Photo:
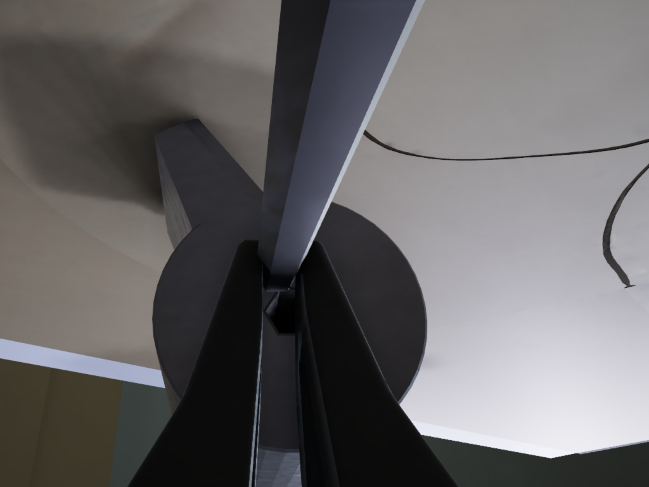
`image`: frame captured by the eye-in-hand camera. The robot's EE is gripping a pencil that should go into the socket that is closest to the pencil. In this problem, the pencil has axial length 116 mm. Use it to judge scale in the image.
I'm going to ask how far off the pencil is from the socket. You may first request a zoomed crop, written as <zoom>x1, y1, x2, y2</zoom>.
<zoom>140, 90, 520, 470</zoom>
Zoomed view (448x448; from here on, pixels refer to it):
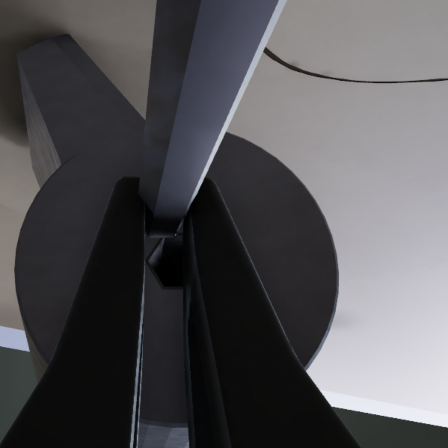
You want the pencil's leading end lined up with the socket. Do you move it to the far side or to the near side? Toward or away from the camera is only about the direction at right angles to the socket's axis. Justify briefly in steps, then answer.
Leading end at (161, 216), socket at (180, 260)
Gap along the axis ≈ 27.8 mm
Pushed straight in, it lands at (149, 285)
Its miss has a component of 30.6 px to the near side
Scale that way ≈ 5.49 px/mm
Offset = 30.6 / 5.49 = 5.6 mm
Answer: Far side
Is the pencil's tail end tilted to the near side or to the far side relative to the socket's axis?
Near side
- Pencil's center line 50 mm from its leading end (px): (188, 120)
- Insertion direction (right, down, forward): [-0.13, 0.46, 0.88]
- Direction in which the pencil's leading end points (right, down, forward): [-0.11, 0.20, 0.97]
